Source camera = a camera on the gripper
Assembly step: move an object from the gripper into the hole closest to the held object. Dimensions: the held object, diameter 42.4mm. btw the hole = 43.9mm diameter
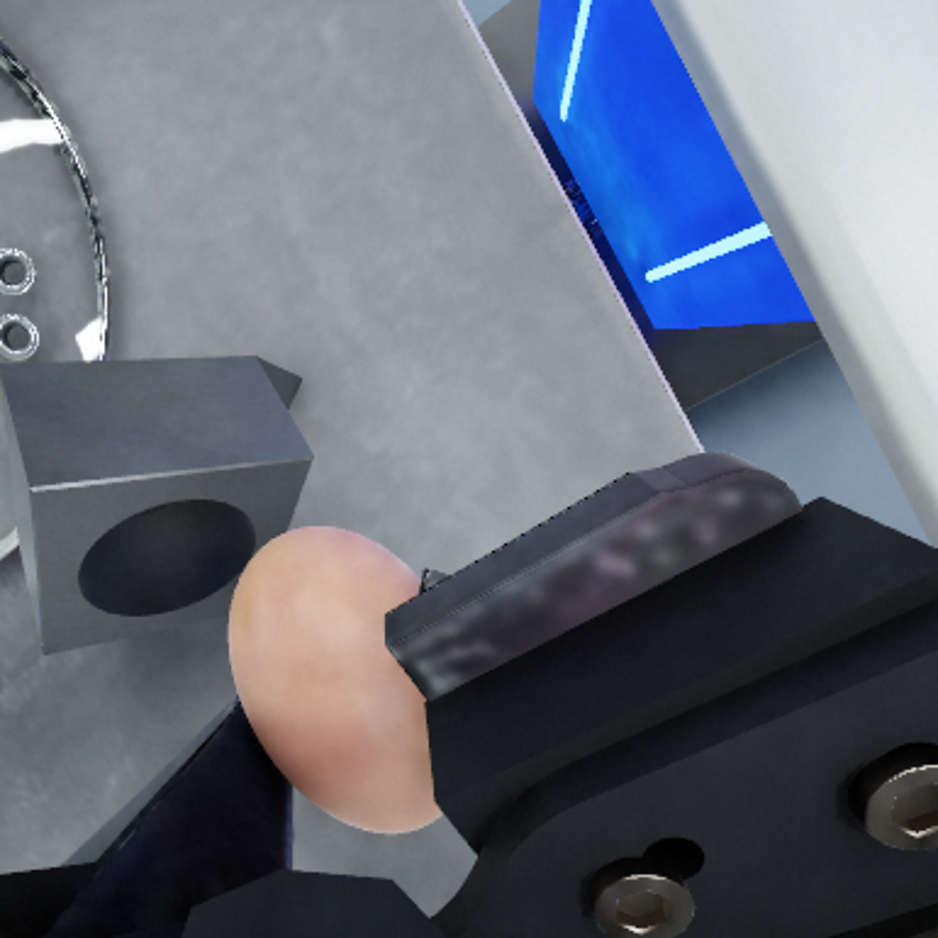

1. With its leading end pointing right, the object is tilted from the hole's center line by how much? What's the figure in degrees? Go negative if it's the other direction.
-1

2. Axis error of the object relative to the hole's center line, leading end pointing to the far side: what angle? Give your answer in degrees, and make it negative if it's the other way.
-11

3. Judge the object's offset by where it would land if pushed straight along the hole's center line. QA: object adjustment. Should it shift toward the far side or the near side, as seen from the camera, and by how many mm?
Far side, 18.1 mm

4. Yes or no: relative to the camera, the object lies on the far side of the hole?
No

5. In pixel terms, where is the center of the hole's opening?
[171, 562]

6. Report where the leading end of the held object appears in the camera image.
[282, 540]

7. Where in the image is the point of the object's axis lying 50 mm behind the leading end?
[399, 768]

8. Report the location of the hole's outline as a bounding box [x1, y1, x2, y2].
[77, 499, 256, 616]

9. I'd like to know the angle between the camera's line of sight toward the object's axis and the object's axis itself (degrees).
68°

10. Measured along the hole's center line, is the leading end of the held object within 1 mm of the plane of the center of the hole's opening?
no

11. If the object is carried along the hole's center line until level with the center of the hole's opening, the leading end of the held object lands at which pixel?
[251, 477]

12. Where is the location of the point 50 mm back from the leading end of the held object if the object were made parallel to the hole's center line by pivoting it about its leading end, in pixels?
[395, 763]
